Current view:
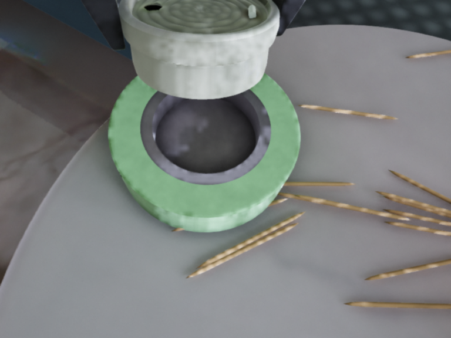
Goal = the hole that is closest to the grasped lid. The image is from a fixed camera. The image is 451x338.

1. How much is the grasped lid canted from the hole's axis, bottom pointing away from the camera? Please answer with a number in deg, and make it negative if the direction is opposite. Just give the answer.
-18
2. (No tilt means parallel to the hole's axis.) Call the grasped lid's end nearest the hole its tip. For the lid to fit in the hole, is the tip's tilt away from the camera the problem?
No
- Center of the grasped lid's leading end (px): (200, 62)
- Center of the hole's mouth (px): (206, 124)
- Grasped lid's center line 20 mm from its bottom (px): (200, 3)
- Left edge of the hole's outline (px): (152, 122)
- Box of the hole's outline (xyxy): [152, 82, 259, 173]
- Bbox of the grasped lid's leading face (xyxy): [134, 34, 265, 99]
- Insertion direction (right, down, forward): [-0.08, 0.42, 0.90]
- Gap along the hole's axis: 41.8 mm
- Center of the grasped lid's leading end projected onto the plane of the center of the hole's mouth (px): (200, 125)
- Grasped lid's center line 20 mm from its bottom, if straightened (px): (201, 14)
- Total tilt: 18 degrees
